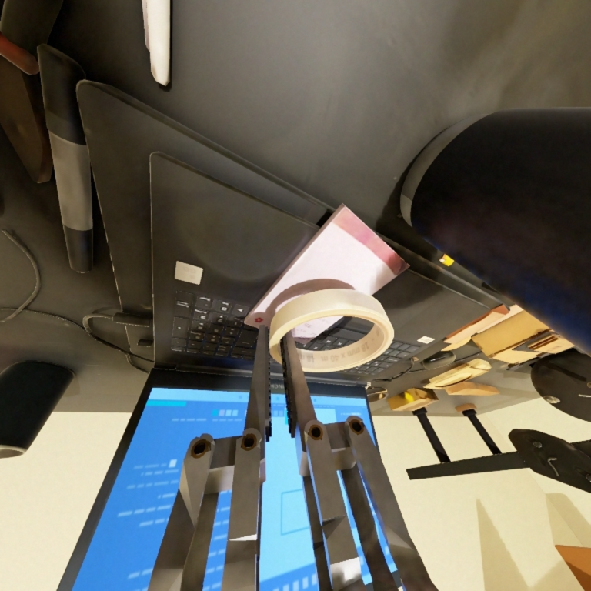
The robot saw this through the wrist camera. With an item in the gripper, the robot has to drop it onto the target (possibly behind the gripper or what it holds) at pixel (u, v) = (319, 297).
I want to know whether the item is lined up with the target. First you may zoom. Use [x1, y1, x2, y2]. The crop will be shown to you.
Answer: [210, 140, 500, 430]
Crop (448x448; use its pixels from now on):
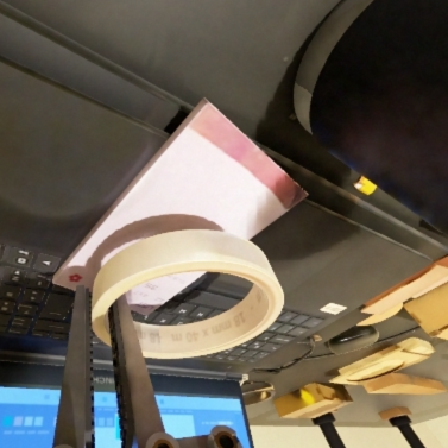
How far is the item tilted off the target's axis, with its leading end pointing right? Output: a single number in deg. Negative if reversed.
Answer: 5.1
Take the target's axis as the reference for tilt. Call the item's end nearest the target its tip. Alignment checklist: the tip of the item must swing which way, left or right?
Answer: left
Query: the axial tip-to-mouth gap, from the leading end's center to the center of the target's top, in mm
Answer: 26
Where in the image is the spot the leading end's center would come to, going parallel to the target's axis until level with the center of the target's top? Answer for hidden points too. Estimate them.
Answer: (169, 256)
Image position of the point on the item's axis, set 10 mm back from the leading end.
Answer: (181, 305)
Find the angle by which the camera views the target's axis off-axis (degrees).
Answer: 46.6
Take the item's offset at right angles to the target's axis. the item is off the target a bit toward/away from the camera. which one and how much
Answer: away, 12 mm
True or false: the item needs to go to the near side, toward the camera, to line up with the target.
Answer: True
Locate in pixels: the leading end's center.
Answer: (178, 290)
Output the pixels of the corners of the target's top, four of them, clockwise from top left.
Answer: (209, 98), (309, 195), (147, 316), (49, 283)
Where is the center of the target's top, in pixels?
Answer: (168, 243)
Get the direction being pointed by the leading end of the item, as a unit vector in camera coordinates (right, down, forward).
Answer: [-0.02, -0.69, 0.72]
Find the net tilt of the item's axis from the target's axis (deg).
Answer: 5.3
